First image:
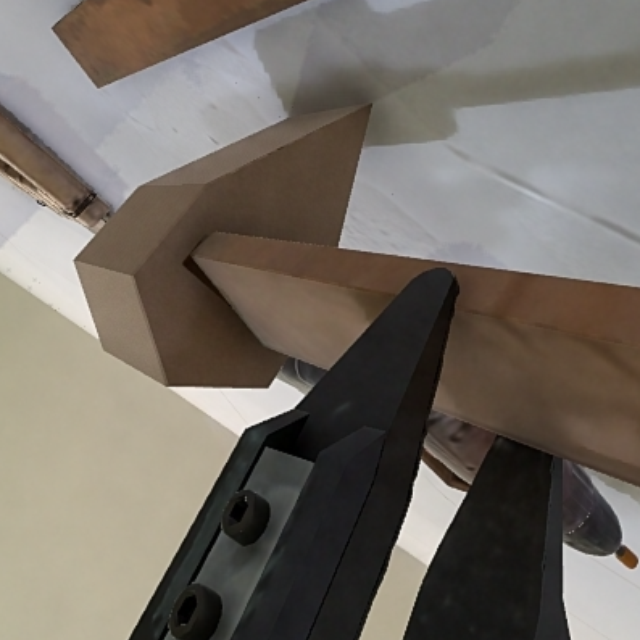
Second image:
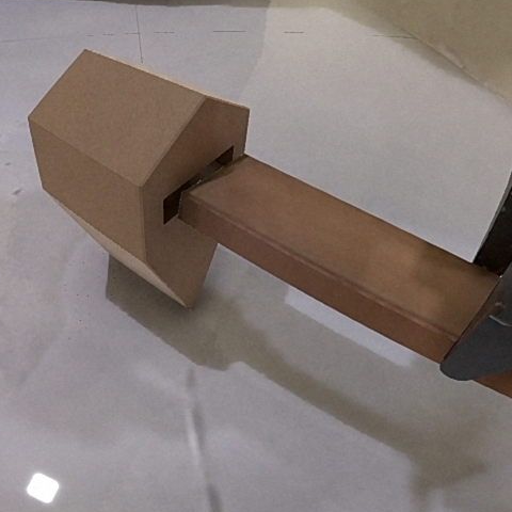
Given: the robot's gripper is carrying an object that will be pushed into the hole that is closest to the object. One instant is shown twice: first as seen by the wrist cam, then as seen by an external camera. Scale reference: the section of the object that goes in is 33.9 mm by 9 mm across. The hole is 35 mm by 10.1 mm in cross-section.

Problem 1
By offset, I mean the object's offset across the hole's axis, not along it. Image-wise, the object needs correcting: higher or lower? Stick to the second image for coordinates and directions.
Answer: Lower

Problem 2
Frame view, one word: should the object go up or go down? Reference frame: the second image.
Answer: down

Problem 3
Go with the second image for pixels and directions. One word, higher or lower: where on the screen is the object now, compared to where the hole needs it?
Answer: higher

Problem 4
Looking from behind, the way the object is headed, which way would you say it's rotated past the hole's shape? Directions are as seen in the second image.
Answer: Clockwise.

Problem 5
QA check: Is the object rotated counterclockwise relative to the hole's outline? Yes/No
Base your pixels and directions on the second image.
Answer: No

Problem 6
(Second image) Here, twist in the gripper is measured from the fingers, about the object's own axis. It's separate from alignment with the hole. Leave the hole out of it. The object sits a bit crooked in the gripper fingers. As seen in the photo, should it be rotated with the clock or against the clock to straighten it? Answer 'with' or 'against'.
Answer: against

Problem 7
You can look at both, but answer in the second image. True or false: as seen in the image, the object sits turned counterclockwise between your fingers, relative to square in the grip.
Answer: False

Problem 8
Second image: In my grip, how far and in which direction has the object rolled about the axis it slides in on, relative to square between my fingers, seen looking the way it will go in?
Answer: 9° clockwise
